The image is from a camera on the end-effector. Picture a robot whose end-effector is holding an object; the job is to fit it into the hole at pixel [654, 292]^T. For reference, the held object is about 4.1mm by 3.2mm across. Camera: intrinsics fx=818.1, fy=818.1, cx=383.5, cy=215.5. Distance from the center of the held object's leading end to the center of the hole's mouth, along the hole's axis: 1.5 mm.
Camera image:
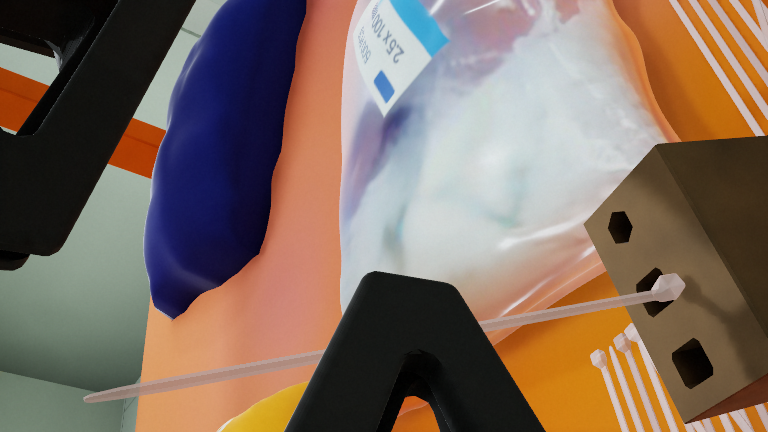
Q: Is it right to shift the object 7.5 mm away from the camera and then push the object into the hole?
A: Not yet. Turn the object 14° clockwise, as seen from its back end. Then make that move, and push it straight in.

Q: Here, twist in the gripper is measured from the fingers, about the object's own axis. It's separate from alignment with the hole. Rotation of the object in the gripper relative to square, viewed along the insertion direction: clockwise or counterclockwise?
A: Counterclockwise

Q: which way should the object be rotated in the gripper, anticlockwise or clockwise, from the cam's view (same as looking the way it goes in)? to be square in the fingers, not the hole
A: clockwise
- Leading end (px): (677, 285)
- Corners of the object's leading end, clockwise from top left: (677, 271), (688, 284), (677, 300), (666, 287)
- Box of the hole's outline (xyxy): [633, 265, 676, 319]
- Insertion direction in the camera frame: [0.90, -0.09, 0.42]
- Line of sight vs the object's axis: 46°
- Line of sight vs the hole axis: 48°
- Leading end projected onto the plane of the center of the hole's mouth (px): (683, 284)
